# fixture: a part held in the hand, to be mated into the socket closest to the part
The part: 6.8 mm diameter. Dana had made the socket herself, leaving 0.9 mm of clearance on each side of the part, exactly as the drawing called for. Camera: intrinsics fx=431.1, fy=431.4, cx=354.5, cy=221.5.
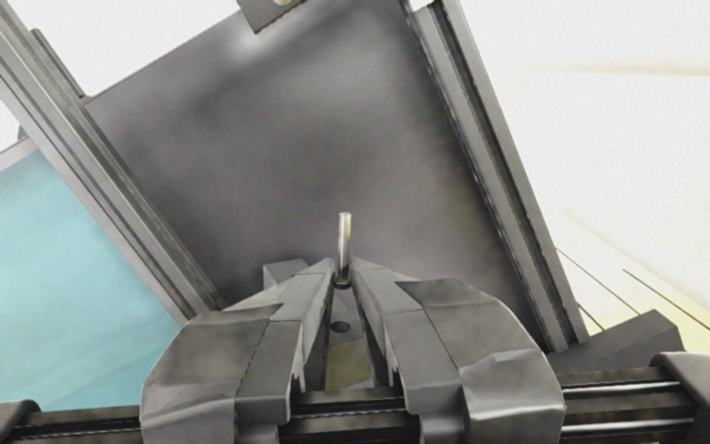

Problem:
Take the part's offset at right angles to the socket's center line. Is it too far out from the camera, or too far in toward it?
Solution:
Too far in toward the camera, 5.0 mm.
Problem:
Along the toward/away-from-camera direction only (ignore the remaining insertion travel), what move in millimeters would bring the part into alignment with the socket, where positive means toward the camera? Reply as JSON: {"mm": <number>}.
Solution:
{"mm": -5.0}
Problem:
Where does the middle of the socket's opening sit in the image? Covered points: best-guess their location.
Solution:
(340, 326)
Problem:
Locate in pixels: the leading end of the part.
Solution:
(342, 286)
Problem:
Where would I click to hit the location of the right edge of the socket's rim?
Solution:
(350, 327)
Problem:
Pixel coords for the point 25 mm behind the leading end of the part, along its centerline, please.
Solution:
(343, 223)
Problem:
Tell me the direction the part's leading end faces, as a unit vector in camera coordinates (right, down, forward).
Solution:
[-0.03, 0.95, 0.32]
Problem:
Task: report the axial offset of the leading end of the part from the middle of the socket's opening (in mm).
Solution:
21.2 mm
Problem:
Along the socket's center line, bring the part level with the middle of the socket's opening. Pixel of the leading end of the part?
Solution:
(340, 334)
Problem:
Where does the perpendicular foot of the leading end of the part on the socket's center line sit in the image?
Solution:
(341, 280)
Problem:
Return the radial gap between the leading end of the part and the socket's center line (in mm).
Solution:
5.1 mm
